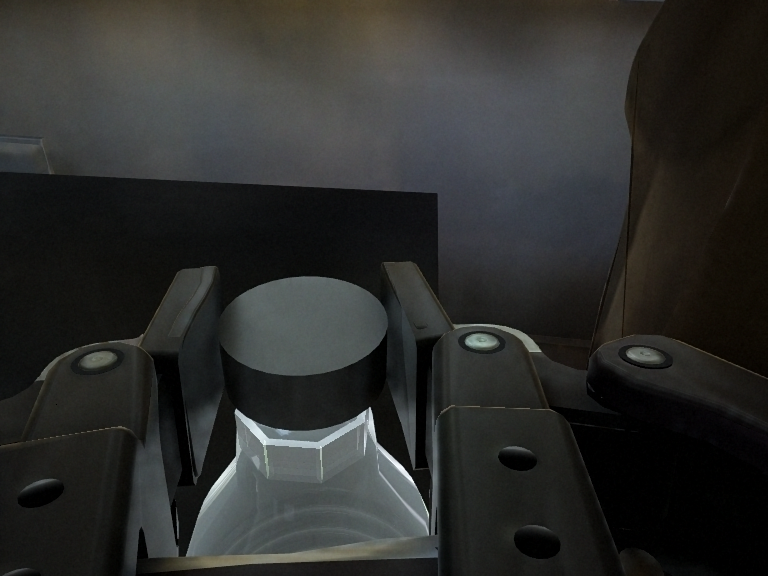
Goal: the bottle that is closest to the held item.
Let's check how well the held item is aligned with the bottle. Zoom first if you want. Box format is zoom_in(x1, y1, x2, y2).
zoom_in(180, 290, 420, 530)
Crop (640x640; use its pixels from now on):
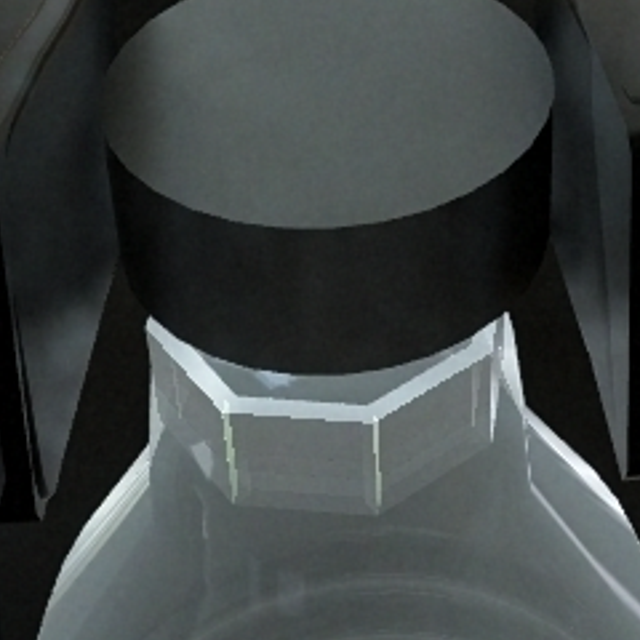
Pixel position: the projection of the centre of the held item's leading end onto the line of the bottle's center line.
x=329, y=268
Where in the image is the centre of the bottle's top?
x=330, y=289
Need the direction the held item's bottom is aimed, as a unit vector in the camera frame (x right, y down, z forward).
[-0.02, 0.84, 0.54]
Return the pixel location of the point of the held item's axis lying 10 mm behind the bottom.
x=331, y=105
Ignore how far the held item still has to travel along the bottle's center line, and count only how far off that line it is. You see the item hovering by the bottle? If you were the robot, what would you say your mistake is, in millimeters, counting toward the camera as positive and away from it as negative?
-4.8 mm
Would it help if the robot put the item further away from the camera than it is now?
No
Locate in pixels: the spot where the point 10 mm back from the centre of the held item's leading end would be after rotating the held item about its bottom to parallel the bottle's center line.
x=330, y=106
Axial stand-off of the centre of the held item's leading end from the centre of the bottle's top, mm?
1.9 mm
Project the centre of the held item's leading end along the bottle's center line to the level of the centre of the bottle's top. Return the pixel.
x=339, y=241
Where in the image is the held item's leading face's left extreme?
x=120, y=238
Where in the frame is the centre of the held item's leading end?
x=337, y=221
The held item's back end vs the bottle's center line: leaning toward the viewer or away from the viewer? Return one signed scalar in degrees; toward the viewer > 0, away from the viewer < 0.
-1
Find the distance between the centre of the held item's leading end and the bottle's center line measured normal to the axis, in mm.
4.8 mm
